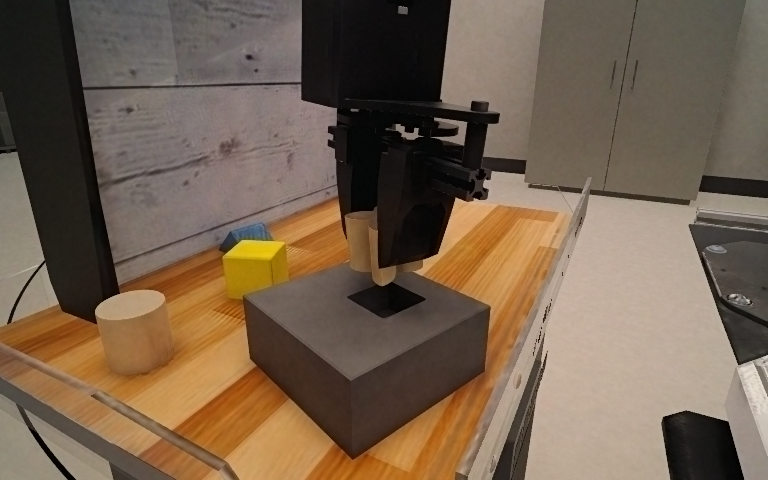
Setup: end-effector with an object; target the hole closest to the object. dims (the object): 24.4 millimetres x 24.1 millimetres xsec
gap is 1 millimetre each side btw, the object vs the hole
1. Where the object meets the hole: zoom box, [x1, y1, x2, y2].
[300, 180, 450, 330]
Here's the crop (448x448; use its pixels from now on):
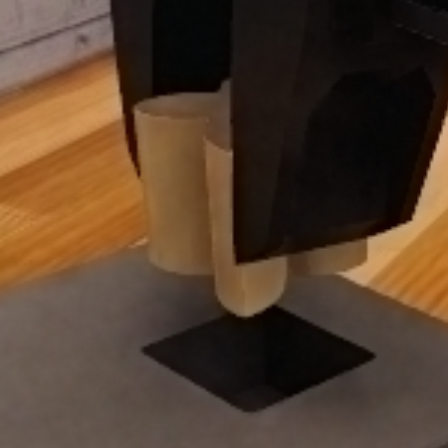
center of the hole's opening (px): (257, 352)
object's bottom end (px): (257, 260)
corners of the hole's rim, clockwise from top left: (135, 349), (264, 300), (381, 356), (249, 415)
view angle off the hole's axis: 62°
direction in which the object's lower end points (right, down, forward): [0.06, 0.90, 0.43]
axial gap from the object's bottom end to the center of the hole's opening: 13.6 mm
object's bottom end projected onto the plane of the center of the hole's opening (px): (256, 342)

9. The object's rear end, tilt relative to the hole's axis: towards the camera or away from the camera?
towards

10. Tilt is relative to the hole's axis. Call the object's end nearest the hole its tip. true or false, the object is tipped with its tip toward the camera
false

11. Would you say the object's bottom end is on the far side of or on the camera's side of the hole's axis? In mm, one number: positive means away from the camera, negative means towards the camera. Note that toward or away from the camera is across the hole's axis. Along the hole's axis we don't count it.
+3.5

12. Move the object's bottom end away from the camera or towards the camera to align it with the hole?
towards
